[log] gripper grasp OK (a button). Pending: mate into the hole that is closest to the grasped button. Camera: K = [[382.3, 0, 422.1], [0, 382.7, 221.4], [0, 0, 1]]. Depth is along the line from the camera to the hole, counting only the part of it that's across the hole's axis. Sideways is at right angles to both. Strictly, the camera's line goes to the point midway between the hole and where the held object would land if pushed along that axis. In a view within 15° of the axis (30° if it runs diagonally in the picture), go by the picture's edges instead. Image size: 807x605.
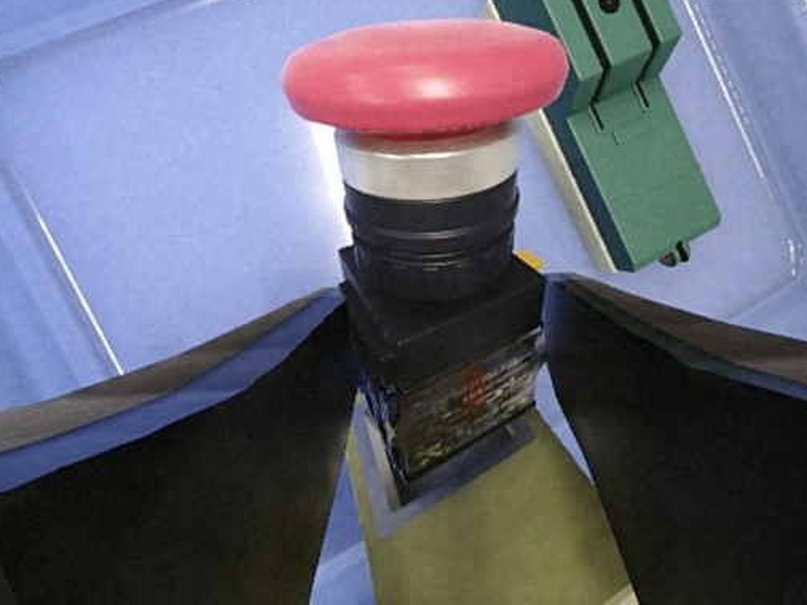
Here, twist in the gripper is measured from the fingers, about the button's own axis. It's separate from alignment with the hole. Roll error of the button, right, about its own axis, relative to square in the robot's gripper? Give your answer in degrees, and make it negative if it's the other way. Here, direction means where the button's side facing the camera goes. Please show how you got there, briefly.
Across its leading end, its midline runs from [377, 423] to [496, 361]
Square in the fingers, that would run from [373, 392] to [509, 388]
So it's rolled about 29° right
Answer: 29

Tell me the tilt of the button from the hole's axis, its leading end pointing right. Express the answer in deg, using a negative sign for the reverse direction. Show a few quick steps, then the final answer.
Leading end at [440, 390]
50 mm back along its center line: [431, 211]
If it were straight, that would be at [355, 227]
The difference has a component of 71.7 px right
At about 5.59 px/mm, that's 71.7 / 5.59 = 12.8 mm
Its tail end leans asin(12.8 / 50) = 15° that way, so its leading end points left
Answer: -15

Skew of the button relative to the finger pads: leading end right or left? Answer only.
Left

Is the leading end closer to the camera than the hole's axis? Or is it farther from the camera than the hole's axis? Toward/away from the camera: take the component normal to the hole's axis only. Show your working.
Leading end at [440, 390], hole at [432, 421]
Gap along the axis ≈ 22.4 mm
Pushed straight in, it lands at [466, 438]
Its miss has a component of 33.9 px closer to the camera
Scale that way ≈ 3.32 px/mm
Offset = 33.9 / 3.32 = 10.2 mm
Answer: Closer

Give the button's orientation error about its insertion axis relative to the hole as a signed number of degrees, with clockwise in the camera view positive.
-7°

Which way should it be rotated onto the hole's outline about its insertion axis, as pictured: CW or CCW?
CW

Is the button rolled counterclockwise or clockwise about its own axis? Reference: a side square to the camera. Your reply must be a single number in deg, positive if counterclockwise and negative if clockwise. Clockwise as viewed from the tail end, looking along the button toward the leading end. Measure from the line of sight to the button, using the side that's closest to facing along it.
28
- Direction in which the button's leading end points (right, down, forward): [0.06, 0.86, 0.51]
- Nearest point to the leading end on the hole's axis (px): [405, 374]
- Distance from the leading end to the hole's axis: 11.8 mm
